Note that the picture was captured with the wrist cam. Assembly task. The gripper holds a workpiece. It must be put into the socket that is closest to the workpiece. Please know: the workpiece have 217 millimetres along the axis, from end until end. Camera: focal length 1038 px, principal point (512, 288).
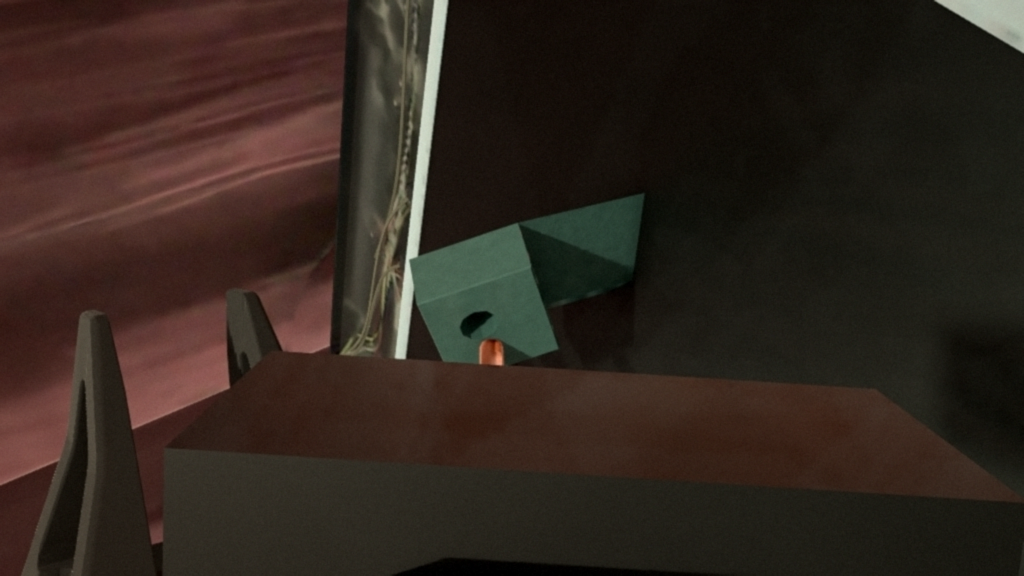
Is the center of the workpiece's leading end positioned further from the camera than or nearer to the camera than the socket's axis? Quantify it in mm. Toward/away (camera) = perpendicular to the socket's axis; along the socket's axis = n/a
8.1 mm further
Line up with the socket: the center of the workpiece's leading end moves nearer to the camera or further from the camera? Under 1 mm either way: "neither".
Nearer
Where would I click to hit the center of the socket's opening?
(479, 325)
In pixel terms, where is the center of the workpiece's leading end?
(491, 347)
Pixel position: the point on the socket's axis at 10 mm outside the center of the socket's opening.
(485, 352)
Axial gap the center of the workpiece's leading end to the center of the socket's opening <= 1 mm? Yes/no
Yes
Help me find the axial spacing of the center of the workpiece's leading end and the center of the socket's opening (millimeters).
0.6
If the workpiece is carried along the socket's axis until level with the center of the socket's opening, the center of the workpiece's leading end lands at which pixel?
(491, 345)
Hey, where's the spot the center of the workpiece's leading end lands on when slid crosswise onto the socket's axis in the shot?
(479, 326)
